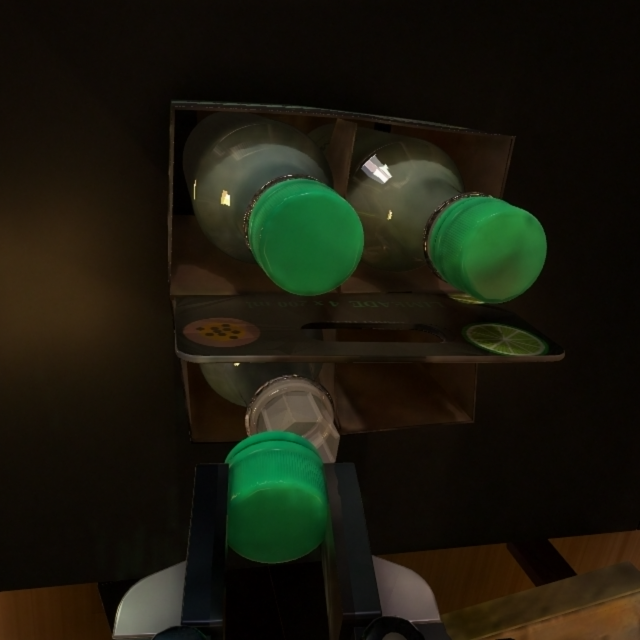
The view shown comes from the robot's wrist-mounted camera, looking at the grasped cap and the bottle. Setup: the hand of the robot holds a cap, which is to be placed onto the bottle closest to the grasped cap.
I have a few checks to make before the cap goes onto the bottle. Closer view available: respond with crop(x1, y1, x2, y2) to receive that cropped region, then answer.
crop(120, 330, 400, 610)
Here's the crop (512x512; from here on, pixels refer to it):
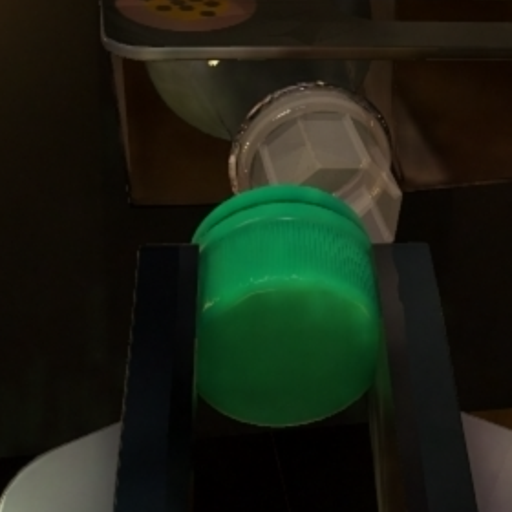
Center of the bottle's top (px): (334, 218)
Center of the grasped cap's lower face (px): (280, 257)
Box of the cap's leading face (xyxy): [187, 183, 370, 325]
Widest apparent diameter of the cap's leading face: 183 px
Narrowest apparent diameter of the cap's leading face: 140 px
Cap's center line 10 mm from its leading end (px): (284, 310)
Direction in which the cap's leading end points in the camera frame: [-0.12, -0.45, 0.88]
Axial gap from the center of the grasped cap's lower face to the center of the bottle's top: 9.1 mm
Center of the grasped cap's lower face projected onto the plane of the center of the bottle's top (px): (269, 220)
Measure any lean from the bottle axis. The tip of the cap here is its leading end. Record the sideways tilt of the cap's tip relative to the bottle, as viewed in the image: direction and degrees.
Right, 9°
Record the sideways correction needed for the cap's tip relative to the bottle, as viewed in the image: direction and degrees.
Left, 9°
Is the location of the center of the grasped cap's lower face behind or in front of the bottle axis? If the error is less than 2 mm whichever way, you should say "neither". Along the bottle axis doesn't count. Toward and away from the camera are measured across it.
In front
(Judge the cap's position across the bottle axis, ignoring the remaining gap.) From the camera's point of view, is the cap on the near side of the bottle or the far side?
The near side.
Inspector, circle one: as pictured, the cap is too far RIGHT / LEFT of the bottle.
Left
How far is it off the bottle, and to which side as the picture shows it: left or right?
9.0 mm to the left
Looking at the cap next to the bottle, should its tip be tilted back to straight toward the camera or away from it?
Its tip should be tilted back away from the camera.
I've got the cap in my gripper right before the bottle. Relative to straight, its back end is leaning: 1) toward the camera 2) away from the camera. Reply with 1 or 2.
2
